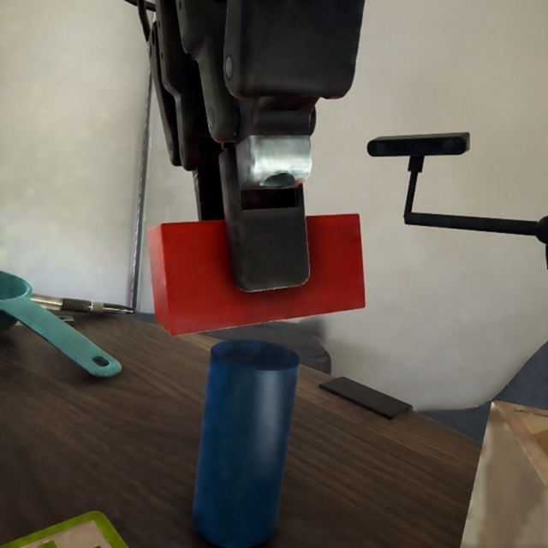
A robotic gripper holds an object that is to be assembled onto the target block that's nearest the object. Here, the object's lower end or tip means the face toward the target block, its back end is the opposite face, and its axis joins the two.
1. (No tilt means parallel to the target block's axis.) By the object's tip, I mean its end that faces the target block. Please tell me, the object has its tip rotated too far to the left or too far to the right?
Too far to the right.

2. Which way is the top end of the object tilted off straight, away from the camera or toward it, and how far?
Away from the camera, 5 degrees

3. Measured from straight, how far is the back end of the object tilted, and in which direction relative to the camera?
5°, away from the camera

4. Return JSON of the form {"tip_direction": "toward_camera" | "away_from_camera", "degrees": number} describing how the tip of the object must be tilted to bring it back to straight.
{"tip_direction": "away_from_camera", "degrees": 5}

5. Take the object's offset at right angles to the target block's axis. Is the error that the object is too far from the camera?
No

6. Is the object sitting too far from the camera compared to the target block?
No

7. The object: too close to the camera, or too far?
Too close
